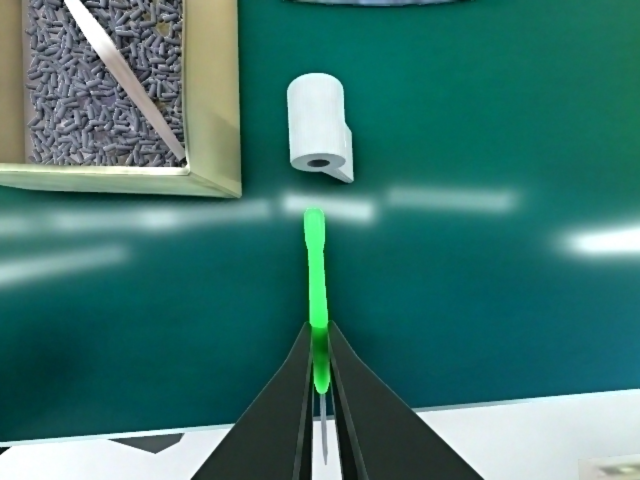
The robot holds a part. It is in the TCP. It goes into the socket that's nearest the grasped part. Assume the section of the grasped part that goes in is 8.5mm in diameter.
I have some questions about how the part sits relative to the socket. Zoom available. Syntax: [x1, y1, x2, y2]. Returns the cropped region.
[250, 130, 400, 280]
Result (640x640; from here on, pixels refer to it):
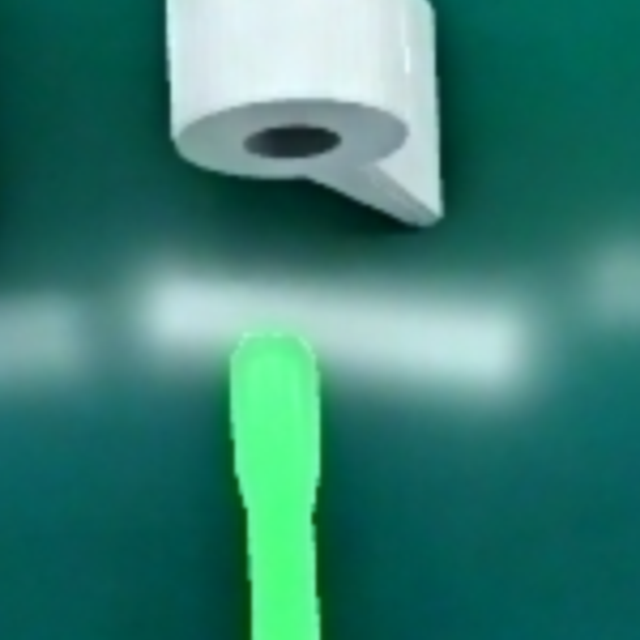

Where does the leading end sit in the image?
(271,334)

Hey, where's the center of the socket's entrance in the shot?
(292,143)

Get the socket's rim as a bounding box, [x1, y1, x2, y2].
[243, 125, 341, 158]

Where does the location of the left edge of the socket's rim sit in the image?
(242,145)

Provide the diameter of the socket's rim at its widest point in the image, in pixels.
98

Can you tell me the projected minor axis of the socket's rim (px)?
33

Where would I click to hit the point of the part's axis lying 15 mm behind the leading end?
(278,482)

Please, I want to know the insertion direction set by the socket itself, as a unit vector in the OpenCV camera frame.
[-0.05, -1.00, -0.02]

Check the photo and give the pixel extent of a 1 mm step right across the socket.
10.5

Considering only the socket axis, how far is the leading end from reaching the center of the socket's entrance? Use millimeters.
17.7 mm

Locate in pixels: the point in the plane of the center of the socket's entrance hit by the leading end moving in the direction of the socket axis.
(263,155)

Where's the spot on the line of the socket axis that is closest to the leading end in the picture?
(300,328)

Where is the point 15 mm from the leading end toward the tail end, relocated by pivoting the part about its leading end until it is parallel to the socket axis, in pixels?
(278,484)

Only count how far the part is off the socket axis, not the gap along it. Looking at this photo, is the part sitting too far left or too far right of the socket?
It's sitting too far left.

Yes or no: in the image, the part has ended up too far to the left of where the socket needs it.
Yes

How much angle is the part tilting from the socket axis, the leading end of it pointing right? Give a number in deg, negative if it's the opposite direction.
0

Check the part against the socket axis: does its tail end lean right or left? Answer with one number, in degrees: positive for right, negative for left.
0

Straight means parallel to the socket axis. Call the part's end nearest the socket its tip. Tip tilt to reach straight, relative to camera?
8° away from the camera.

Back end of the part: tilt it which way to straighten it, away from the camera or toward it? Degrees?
Toward the camera, 8°
